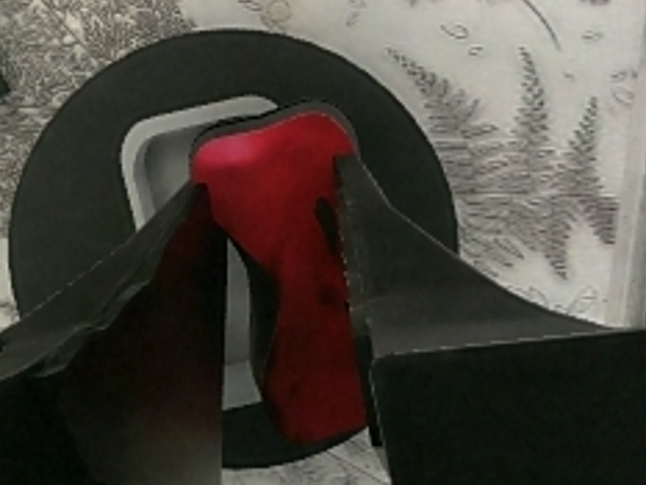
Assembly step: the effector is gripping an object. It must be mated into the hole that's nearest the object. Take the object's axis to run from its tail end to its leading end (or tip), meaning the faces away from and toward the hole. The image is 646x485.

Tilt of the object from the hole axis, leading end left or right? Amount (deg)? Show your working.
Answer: Leading end at (300, 250)
20 mm back along its center line: (306, 283)
If it were straight, that would be at (306, 275)
The difference has a component of 0.8 px left
At about 4.46 px/mm, that's 0.8 / 4.46 = 0.2 mm
Its tail end leans asin(0.2 / 20) = 1° that way, so its leading end points right
So: 1° right
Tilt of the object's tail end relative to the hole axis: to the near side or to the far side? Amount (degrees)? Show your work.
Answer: If it were straight, the object would be seen about 17° from end-on
It's seen about 22° from end-on
Its tail end leans 22 - 17 = 5° to the far side, so its leading end points to the near side
So: 5° to the far side
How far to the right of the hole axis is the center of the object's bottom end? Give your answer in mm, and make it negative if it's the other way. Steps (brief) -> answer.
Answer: Leading end at (300, 250), hole at (231, 257)
Gap along the axis ≈ 15.1 mm
Pushed straight in, it lands at (296, 234)
Its miss has a component of 65.8 px right
Scale that way ≈ 3.57 px/mm
Offset = 65.8 / 3.57 = 18.4 mm
So: 18.4
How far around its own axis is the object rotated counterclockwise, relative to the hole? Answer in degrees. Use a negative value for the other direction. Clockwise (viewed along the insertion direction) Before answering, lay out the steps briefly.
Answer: Across its leading end, its midline runs from (222, 271) to (380, 228)
Matched to the hole, that would run from (221, 266) to (381, 233)
So it's rolled about 3° counterclockwise
So: 3
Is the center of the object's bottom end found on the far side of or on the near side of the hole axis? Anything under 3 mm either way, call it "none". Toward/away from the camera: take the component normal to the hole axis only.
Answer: Near side
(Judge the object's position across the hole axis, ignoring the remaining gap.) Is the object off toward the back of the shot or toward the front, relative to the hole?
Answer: Toward the front
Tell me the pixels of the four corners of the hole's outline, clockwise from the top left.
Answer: (123, 141), (277, 106), (336, 369), (188, 400)
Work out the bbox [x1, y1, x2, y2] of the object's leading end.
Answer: [192, 97, 403, 390]
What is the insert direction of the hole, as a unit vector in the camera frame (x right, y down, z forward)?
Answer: [0.02, -0.09, 1.00]
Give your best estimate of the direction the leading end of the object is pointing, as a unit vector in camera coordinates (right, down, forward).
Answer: [0.03, -0.19, 0.98]
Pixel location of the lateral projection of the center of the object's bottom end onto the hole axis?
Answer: (229, 274)
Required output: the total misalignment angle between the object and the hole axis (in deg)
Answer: 5
